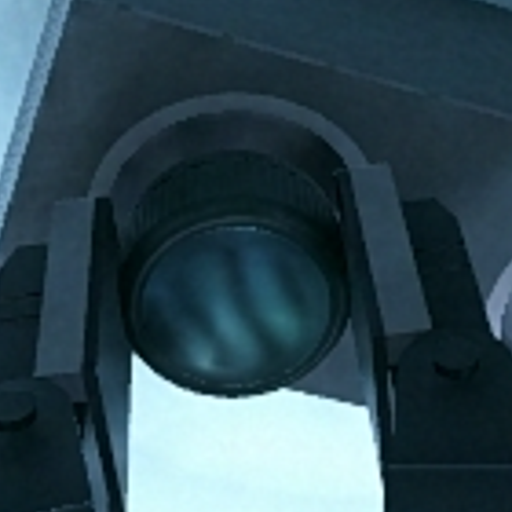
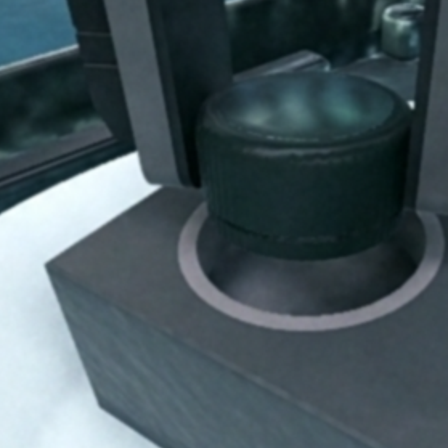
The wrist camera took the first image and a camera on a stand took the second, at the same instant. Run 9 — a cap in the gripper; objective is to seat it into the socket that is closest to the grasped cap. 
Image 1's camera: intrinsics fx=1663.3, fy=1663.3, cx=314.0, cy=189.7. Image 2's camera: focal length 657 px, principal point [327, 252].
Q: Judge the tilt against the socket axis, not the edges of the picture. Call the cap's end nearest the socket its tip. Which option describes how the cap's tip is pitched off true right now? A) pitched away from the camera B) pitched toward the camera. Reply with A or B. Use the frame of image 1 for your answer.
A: A
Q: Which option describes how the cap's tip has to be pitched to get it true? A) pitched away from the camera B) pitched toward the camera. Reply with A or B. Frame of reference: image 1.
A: B
